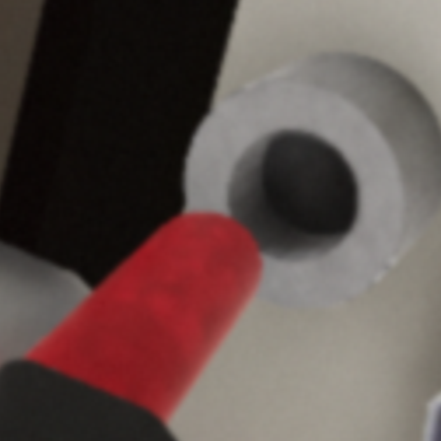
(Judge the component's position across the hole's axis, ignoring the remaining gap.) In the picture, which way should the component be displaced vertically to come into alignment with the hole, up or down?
Down

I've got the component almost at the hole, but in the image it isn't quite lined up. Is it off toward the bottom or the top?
top

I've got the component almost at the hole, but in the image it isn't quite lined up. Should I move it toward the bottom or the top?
bottom

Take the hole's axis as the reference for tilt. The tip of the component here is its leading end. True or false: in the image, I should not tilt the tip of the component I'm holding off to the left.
True

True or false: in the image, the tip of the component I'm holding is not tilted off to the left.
False

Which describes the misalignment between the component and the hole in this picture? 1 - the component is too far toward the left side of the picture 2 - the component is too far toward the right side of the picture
2

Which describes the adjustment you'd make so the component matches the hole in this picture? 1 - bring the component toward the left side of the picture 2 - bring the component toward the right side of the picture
1

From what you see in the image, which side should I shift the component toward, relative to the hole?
The left

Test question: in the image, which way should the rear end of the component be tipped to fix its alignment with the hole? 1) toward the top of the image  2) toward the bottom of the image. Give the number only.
1

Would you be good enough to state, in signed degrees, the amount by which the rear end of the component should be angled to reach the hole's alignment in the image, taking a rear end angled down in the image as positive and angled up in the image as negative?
-4°

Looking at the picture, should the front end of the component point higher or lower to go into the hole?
lower
